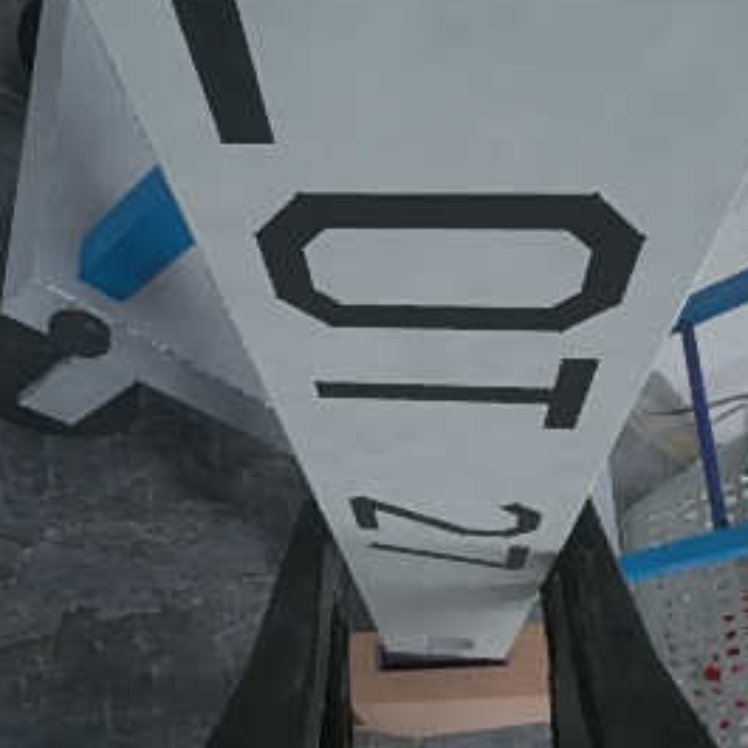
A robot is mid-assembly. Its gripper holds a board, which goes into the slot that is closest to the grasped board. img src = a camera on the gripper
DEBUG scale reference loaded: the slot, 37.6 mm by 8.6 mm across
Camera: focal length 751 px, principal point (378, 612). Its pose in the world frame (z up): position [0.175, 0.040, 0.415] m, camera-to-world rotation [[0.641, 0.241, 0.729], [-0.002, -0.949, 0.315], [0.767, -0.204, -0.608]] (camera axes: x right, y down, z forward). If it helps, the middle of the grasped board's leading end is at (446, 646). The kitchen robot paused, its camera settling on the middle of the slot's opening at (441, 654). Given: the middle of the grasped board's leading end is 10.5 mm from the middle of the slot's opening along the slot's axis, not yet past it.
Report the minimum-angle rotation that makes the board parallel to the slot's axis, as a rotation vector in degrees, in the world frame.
[-3, -1, -4]
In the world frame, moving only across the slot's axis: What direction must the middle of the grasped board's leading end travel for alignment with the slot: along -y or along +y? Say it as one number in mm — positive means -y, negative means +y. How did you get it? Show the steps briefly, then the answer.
Move right ≈ -1.6 mm, along [0.55, 0.00, 0.83]
Move toward the bottom of the picture ≈ -0.2 mm, along [0.02, -1.00, -0.02]
y: -1.6 × 0.0 + -0.2 × -1.0 = 0.2 mm
Answer: -0.2
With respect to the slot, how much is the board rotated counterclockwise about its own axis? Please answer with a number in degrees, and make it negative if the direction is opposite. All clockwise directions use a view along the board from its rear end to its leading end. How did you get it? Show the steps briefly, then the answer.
Across its leading end, its midline runs from (388, 643) to (505, 650)
Matched to the slot, that would run from (388, 649) to (505, 643)
So it's rolled about 7° clockwise
Answer: -7
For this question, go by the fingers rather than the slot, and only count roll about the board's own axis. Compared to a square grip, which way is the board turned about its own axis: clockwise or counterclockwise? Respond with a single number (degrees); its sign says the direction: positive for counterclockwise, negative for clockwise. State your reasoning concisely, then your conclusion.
Across its leading end, its midline runs from (388, 643) to (505, 650)
Square in the fingers, that would run from (388, 648) to (505, 644)
So it's rolled about 6° clockwise
Answer: -6
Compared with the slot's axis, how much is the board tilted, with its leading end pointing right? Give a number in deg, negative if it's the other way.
-1
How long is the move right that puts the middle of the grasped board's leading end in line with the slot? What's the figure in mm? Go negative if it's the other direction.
-1.6
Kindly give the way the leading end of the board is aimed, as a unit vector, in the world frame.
[0.82, 0.11, -0.57]
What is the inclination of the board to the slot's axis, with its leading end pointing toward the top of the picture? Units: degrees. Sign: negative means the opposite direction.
+5
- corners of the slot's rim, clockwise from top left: (380, 644), (503, 637), (505, 665), (380, 671)
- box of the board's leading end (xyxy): [387, 634, 506, 659]
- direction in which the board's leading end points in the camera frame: [0.09, 0.21, 0.97]
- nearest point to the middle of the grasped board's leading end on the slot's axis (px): (440, 646)
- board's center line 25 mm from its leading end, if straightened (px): (444, 623)
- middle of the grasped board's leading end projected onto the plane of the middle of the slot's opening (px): (447, 655)
